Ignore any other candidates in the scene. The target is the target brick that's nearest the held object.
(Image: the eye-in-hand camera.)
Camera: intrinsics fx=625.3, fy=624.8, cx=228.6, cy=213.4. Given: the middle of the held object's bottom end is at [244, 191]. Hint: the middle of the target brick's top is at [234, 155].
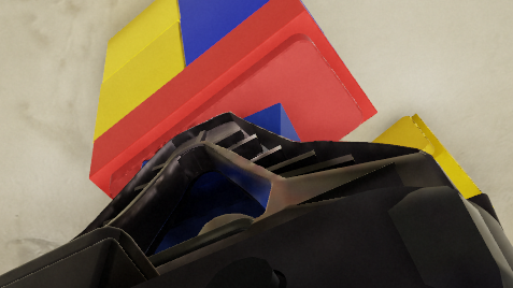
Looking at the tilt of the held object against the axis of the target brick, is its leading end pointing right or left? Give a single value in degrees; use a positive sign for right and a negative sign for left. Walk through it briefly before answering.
Leading end at [244, 191]
10 mm back along its center line: [242, 220]
If it were straight, that would be at [251, 218]
The difference has a component of 9.0 px left
At about 4.96 px/mm, that's 9.0 / 4.96 = 1.8 mm
Its rear end leans asin(1.8 / 10) = 10° that way, so its leading end points right
Answer: 10

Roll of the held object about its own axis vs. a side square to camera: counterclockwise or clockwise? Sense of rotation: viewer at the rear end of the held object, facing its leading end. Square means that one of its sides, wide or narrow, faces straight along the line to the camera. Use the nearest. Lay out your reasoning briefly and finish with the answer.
Across its leading end, its midline runs from [180, 216] to [313, 164]
Square to the camera, that would run from [170, 185] to [319, 197]
So it's rolled about 31° counterclockwise
Answer: counterclockwise

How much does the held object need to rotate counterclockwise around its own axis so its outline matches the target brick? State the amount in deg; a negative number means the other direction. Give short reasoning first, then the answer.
Across its leading end, its midline runs from [180, 216] to [313, 164]
Matched to the target brick, that would run from [187, 224] to [307, 155]
So it's rolled about 9° clockwise
Answer: 9

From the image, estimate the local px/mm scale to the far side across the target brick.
3.7

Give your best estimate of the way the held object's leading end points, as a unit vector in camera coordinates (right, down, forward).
[0.07, -0.61, 0.79]

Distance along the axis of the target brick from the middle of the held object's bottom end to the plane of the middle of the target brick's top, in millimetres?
15.5 mm

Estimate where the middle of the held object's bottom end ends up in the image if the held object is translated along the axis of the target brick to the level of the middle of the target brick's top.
[235, 155]

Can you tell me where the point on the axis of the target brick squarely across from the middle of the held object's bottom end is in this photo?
[243, 191]
